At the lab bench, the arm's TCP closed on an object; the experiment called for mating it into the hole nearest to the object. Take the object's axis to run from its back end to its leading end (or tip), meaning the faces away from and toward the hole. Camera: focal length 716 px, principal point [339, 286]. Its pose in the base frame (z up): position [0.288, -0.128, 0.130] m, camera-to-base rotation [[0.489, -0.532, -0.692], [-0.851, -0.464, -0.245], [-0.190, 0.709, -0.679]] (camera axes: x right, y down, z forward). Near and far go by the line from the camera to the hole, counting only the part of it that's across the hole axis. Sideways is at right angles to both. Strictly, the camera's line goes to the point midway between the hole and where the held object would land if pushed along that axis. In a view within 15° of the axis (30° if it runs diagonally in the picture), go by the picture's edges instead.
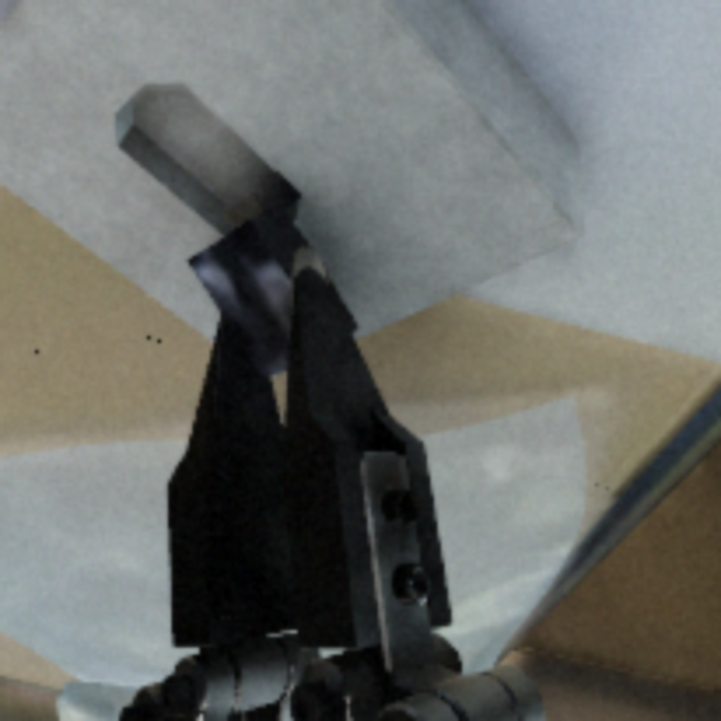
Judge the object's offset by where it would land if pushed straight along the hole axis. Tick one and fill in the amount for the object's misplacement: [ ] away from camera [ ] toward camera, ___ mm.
Away from camera, 10 mm

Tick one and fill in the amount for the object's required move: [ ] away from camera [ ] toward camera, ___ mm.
Toward camera, 10 mm

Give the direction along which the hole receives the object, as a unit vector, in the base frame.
[0.00, 0.00, -1.00]

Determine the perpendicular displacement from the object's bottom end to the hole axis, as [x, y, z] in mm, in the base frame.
[6.5, 23.4, 0.0]

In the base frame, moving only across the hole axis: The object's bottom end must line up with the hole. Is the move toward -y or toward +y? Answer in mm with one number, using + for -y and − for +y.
-23

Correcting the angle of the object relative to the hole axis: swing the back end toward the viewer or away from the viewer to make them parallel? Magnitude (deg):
Away, 7°

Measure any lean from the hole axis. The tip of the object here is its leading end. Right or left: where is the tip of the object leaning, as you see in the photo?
right

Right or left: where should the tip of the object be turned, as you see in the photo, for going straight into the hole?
left

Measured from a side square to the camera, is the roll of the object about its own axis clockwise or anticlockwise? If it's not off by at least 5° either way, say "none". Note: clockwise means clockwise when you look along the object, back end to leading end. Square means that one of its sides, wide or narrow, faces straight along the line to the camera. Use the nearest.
Clockwise

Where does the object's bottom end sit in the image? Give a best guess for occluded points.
[296, 275]

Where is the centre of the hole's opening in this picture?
[208, 169]

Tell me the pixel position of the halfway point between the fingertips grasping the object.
[270, 267]

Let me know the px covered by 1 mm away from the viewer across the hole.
4.2

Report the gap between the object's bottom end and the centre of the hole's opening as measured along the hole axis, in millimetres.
6 mm

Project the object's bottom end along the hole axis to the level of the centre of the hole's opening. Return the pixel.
[304, 252]

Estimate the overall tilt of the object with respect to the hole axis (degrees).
25°
